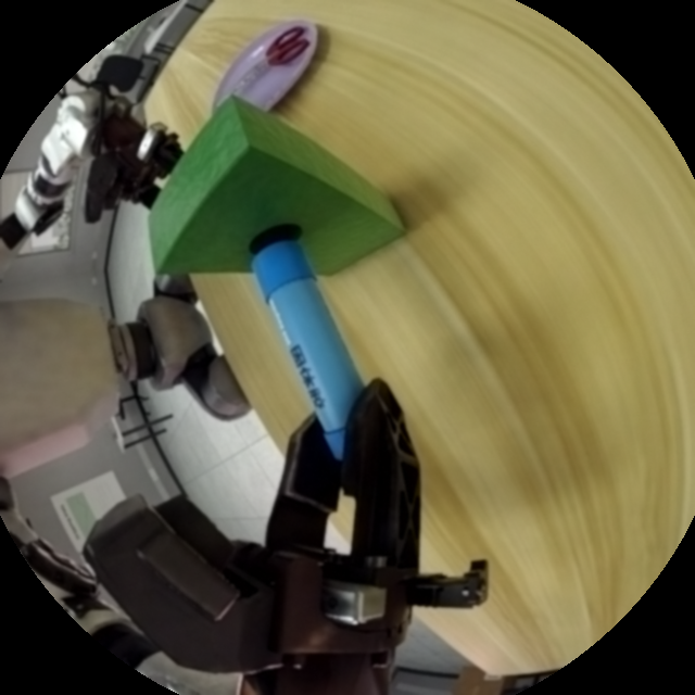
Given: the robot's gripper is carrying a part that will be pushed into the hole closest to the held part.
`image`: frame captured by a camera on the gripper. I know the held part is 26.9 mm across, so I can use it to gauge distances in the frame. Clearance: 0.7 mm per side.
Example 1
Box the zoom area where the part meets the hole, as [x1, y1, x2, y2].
[130, 160, 430, 460]
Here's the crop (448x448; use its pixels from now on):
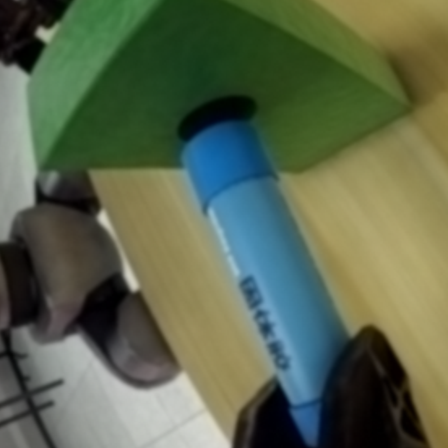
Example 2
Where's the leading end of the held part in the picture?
(219, 145)
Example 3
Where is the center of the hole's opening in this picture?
(217, 120)
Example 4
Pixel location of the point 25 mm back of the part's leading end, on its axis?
(246, 209)
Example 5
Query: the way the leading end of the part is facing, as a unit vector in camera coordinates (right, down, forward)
[-0.42, -0.90, 0.11]
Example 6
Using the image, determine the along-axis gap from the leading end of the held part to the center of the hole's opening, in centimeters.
0.75
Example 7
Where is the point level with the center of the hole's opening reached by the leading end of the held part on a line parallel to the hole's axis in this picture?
(212, 126)
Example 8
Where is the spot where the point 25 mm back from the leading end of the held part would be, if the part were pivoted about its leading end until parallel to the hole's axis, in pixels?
(244, 212)
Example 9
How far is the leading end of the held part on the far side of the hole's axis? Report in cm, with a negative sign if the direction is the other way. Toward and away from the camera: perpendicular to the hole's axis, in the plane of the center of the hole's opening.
0.31
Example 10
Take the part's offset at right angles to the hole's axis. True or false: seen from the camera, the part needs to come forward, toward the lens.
True
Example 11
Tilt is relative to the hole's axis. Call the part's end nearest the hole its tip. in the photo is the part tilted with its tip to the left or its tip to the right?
left
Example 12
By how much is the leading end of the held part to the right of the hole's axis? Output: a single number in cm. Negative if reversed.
-0.23
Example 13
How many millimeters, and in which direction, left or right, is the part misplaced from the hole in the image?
2.3 mm, left
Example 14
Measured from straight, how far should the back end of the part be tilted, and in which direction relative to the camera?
6°, away from the camera
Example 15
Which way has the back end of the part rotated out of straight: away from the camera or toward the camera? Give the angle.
Toward the camera, 6°
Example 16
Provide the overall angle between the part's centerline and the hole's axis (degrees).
7
